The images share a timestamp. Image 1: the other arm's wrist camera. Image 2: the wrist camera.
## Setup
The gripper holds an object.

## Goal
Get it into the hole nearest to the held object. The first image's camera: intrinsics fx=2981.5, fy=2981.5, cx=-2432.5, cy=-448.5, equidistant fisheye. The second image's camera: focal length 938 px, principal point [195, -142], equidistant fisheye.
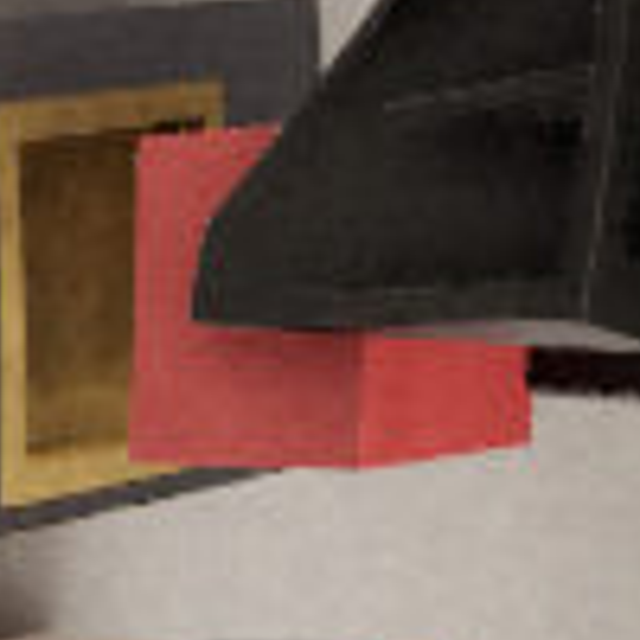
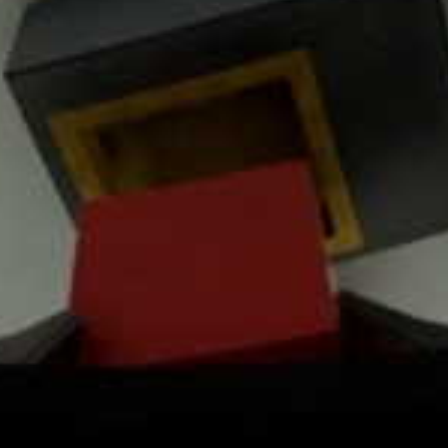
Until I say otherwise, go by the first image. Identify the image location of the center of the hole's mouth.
[120, 287]

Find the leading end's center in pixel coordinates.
[226, 293]

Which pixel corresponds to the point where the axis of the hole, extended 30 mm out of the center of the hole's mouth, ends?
[282, 273]

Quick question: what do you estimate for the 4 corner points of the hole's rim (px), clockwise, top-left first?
[16, 138], [204, 116], [214, 427], [25, 466]

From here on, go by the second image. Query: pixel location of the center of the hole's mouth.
[212, 188]

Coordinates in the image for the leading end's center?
[217, 260]

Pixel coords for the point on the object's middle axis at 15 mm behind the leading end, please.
[221, 319]

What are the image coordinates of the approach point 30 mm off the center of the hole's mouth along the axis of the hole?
[217, 290]

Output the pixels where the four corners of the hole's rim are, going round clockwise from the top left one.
[76, 130], [287, 75], [337, 236], [146, 282]

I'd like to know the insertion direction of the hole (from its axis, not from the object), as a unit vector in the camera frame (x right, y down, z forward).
[-0.01, -0.30, 0.95]

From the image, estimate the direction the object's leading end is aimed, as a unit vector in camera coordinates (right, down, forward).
[-0.02, -0.33, 0.94]

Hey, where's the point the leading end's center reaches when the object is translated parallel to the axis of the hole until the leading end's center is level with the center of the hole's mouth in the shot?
[214, 195]

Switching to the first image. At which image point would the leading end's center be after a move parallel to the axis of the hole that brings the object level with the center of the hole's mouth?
[120, 302]

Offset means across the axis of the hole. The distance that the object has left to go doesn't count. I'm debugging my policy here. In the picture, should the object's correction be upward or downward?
Upward

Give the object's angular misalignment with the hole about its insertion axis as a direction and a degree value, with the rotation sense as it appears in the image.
clockwise 3 deg

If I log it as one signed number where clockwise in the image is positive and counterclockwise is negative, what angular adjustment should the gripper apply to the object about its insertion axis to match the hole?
-3°
